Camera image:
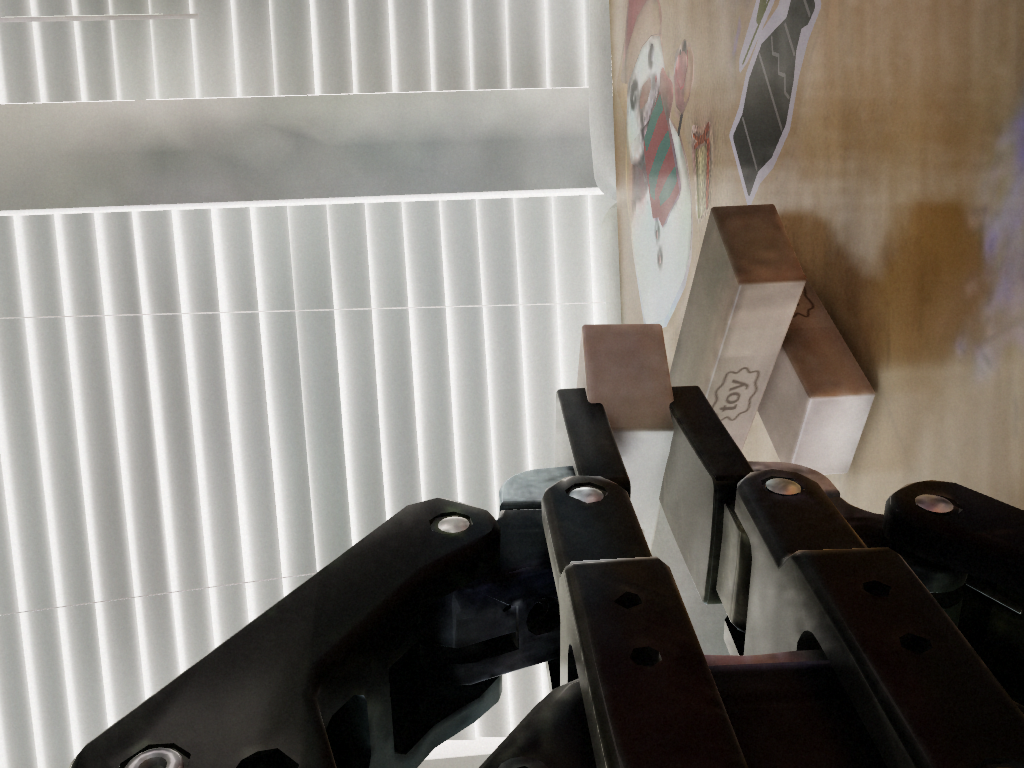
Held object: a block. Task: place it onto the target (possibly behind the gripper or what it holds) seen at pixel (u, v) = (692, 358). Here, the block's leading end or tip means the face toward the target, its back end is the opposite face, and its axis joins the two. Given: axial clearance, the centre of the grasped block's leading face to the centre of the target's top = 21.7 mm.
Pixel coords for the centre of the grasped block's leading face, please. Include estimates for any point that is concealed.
(646, 493)

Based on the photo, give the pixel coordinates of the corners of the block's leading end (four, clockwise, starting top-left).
(662, 322), (679, 429), (634, 631), (624, 536)

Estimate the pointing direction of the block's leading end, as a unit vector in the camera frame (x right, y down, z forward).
[1.00, -0.01, 0.01]

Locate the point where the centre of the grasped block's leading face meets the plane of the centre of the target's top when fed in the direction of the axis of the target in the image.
(750, 486)

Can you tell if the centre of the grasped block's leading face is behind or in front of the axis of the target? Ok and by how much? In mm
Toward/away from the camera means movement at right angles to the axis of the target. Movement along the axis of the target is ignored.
35 mm in front

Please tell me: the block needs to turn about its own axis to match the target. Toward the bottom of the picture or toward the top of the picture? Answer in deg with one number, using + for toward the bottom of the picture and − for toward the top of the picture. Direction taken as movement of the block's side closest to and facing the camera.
+0.8

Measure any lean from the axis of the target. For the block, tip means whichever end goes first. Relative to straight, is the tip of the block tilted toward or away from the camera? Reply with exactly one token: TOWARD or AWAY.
TOWARD

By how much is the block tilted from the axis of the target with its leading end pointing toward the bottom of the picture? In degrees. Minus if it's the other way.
+2.9
